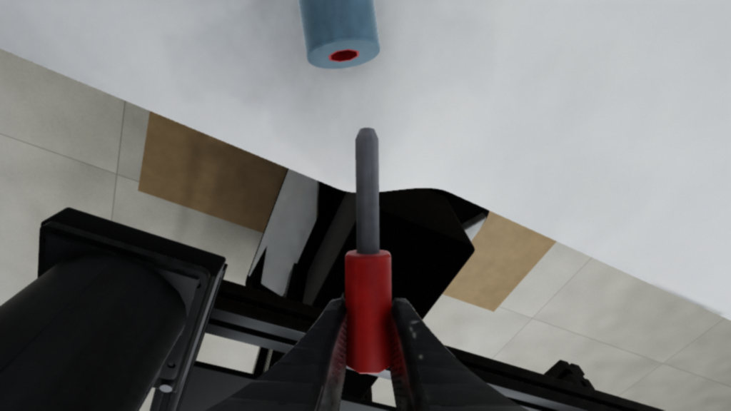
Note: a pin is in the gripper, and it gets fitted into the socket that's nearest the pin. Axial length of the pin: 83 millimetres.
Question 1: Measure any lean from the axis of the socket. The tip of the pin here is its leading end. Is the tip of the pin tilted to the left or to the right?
The tip is tilted to the right.
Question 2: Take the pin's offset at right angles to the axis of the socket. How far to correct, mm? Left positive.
4.3 mm
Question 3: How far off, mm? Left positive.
-4.3 mm
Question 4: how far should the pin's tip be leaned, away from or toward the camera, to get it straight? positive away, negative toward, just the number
-4°
